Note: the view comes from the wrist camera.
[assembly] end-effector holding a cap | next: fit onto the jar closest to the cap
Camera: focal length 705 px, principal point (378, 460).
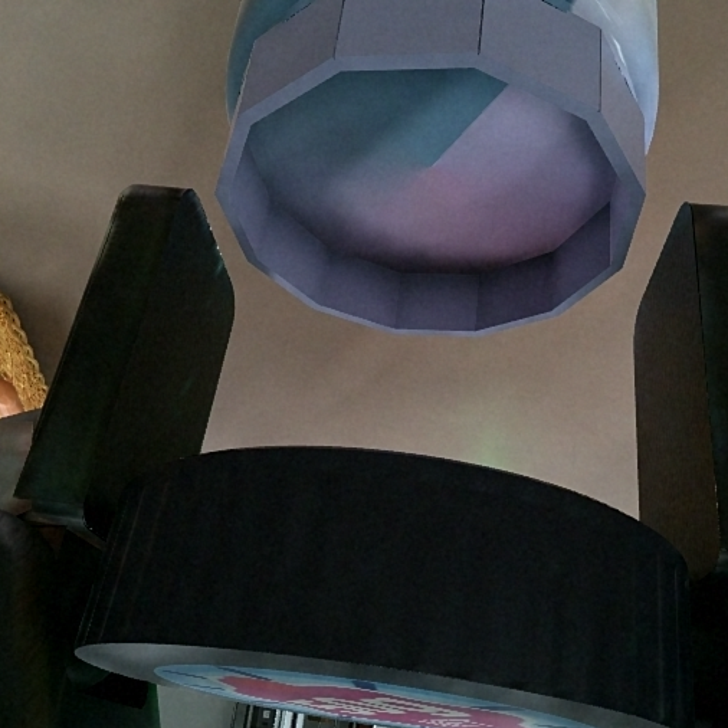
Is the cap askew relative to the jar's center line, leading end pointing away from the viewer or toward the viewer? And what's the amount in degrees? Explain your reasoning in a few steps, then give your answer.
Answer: Leading end at (395, 561)
10 mm back along its center line: (381, 667)
If it were straight, that would be at (384, 668)
The difference has a component of 0.5 px toward the viewer
At about 0.66 px/mm, that's 0.5 / 0.66 = 0.8 mm
Its tail end leans asin(0.8 / 10) = 5° that way, so its leading end points away from the viewer
So: Away, 5°
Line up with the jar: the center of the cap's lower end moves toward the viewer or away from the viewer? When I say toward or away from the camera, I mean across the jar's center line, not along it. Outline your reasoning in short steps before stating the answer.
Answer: Leading end at (395, 561), jar at (424, 231)
Gap along the axis ≈ 36.3 mm
Pushed straight on, it lands at (429, 248)
Its miss has a component of 15.8 px away from the viewer
Scale that way ≈ 5.67 px/mm
Offset = 15.8 / 5.67 = 2.8 mm
So: Toward
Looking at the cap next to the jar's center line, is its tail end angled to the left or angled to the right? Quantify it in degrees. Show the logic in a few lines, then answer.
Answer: Leading end at (395, 561)
10 mm back along its center line: (381, 667)
If it were straight, that would be at (384, 668)
The difference has a component of 2.6 px to the left
At about 10.95 px/mm, that's 2.6 / 10.95 = 0.2 mm
Its tail end leans asin(0.2 / 10) = 1° that way, so its leading end points to the right
So: Left, 1°
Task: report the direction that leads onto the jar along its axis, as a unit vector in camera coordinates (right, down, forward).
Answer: [0.11, -0.94, 0.34]
